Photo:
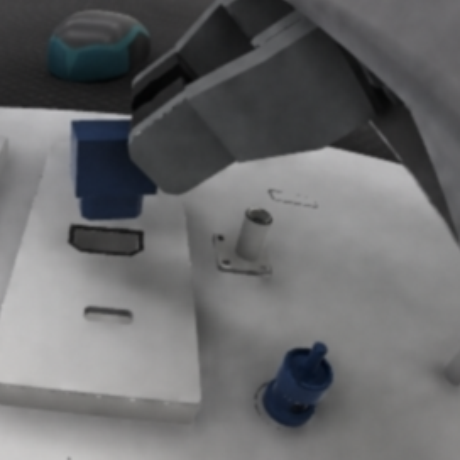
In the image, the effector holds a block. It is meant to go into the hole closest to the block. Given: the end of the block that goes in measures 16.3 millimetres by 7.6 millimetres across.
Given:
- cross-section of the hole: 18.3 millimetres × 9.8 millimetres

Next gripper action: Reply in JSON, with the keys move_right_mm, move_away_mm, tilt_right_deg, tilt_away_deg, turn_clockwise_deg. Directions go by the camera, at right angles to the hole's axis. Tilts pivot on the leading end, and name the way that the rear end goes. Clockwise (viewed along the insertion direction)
{"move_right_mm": -0.3, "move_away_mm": -0.3, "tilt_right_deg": 1, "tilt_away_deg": 1, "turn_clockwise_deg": 14}
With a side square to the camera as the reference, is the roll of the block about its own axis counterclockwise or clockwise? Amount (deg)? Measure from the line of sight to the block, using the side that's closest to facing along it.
counterclockwise, 13°
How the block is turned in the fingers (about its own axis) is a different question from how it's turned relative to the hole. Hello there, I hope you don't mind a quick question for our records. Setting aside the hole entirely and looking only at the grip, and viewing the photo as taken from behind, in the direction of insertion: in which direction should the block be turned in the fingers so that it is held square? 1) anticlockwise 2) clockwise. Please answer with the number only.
2
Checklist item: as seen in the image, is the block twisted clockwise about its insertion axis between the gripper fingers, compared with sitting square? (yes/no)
No
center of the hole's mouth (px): (106, 240)
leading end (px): (110, 211)
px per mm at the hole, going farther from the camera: 2.1
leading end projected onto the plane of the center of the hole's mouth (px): (107, 239)
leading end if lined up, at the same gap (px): (109, 212)
